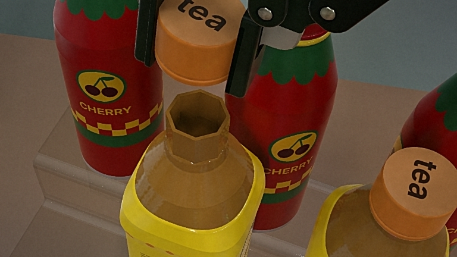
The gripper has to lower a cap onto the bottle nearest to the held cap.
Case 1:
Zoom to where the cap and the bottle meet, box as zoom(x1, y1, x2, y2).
zoom(70, 0, 270, 200)
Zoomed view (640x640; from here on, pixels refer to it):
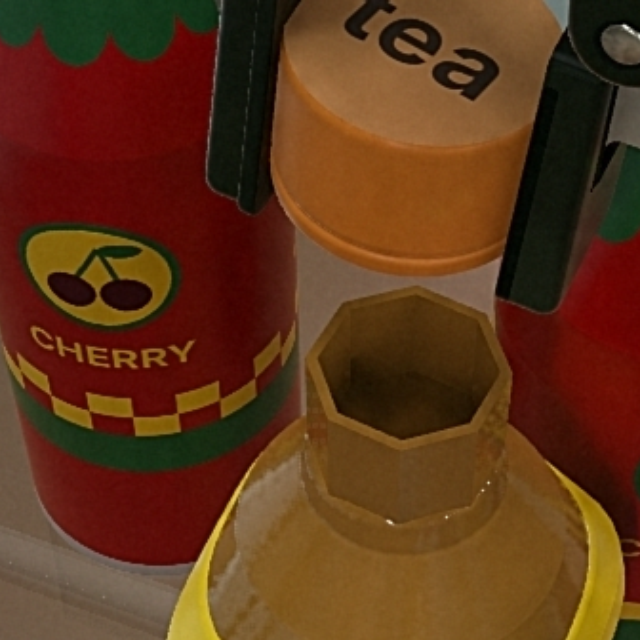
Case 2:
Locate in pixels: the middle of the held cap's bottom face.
[407, 177]
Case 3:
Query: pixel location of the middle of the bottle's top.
[408, 365]
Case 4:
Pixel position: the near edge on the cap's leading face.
[403, 282]
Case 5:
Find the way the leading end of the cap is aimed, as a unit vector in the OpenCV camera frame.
[-0.14, 0.59, 0.79]
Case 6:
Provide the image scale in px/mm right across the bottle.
8.0
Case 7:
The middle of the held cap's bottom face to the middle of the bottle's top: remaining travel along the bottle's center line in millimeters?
31 mm
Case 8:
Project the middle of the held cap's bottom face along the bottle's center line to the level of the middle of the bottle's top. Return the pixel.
[402, 342]
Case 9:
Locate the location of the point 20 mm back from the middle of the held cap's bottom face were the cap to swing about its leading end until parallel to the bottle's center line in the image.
[412, 49]
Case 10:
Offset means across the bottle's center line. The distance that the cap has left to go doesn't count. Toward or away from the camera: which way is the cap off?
Away from the camera
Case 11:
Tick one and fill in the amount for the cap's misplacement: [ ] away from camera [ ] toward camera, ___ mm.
Away from camera, 4 mm
